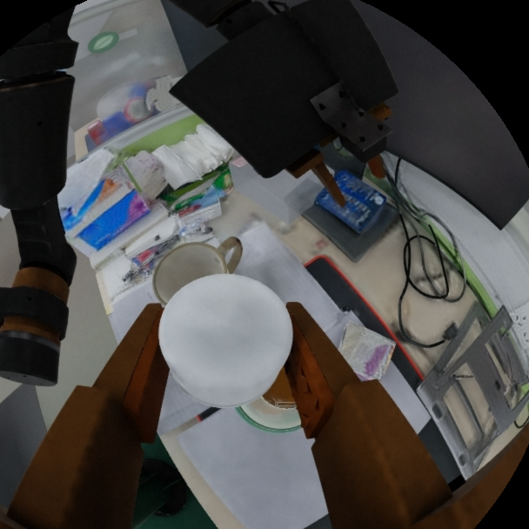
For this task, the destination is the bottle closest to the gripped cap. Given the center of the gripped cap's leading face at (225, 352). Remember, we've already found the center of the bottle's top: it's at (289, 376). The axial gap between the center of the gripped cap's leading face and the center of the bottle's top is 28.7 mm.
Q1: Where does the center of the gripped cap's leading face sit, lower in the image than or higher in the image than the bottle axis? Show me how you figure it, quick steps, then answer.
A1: Leading end at (225, 352), bottle at (289, 376)
Gap along the axis ≈ 28.7 mm
Pushed straight on, it lands at (237, 365)
Its miss has a component of 13.6 px toward the top of the picture
Scale that way ≈ 2.57 px/mm
Offset = 13.6 / 2.57 = 5.3 mm
Answer: Higher
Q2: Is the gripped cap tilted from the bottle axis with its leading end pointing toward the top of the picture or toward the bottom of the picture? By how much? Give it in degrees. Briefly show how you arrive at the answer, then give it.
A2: Leading end at (225, 352)
10 mm back along its center line: (225, 335)
If it were straight, that would be at (217, 344)
The difference has a component of 8.9 px toward the top of the picture
At about 4.23 px/mm, that's 8.9 / 4.23 = 2.1 mm
Its rear end leans asin(2.1 / 10) = 12° that way, so its leading end points toward the bottom of the picture
Answer: Down, 12 degrees
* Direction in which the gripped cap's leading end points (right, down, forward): [-0.01, 0.56, 0.83]
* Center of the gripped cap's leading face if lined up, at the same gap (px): (301, 368)
